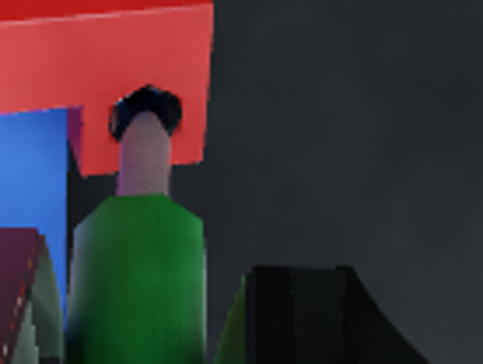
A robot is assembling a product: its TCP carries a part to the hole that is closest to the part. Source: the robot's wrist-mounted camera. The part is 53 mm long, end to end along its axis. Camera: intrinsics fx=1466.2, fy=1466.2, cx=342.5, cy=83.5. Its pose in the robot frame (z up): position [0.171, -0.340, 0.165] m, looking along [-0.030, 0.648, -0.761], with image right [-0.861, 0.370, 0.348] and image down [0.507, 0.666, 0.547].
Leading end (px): [146, 119]
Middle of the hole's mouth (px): [145, 119]
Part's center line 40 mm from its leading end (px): [136, 338]
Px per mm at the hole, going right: 8.0
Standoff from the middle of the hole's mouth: 0 mm
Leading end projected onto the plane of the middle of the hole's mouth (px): [145, 118]
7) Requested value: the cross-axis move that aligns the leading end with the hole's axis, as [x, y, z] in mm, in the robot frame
[0.1, 0.1, 0.0]
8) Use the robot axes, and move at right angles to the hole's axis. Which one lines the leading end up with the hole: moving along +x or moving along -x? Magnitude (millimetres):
0 mm
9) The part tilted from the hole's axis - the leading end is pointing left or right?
Right
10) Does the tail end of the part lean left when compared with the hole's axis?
Yes
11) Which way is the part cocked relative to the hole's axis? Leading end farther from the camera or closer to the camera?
Farther
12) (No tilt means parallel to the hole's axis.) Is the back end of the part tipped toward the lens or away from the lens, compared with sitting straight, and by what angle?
Toward the lens, 6°
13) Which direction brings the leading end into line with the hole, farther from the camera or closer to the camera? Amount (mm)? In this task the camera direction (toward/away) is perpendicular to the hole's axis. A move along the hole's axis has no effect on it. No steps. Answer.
0 mm
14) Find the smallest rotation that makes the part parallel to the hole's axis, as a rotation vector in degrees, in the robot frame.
[-8, -13, 0]
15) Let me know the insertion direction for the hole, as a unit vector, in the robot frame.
[0.00, 0.00, -1.00]
